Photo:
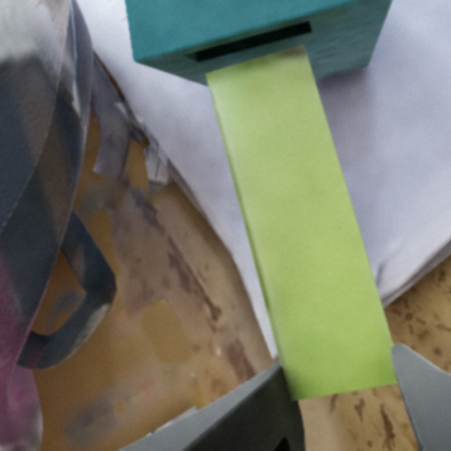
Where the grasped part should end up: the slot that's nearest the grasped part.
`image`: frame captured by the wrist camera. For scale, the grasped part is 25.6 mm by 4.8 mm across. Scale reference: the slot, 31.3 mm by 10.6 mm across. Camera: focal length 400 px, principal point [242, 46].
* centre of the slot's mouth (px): [249, 43]
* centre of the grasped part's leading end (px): [254, 59]
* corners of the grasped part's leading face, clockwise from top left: [204, 73], [304, 44], [304, 46], [209, 73]
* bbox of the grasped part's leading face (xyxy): [204, 44, 304, 73]
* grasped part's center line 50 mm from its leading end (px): [312, 265]
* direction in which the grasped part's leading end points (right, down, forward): [-0.26, -0.95, 0.14]
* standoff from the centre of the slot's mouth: 4.0 mm
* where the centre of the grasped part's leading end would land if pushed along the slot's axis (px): [251, 44]
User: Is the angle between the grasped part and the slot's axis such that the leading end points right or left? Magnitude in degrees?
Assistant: left, 3 deg
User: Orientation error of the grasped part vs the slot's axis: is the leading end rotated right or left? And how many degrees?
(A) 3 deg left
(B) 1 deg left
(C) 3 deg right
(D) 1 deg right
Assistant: A
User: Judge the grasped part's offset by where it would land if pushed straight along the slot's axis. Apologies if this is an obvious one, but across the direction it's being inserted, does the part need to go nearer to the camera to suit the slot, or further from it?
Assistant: nearer
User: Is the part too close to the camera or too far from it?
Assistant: Too far
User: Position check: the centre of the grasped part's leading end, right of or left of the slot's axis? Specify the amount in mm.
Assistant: right, 0.5 mm
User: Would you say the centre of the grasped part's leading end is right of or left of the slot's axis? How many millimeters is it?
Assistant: right, 0.5 mm
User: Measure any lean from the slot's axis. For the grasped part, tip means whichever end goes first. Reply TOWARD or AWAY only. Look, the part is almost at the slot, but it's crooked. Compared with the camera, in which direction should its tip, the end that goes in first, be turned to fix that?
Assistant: AWAY
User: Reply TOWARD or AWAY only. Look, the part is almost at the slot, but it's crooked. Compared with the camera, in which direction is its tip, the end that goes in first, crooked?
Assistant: TOWARD
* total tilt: 7 deg
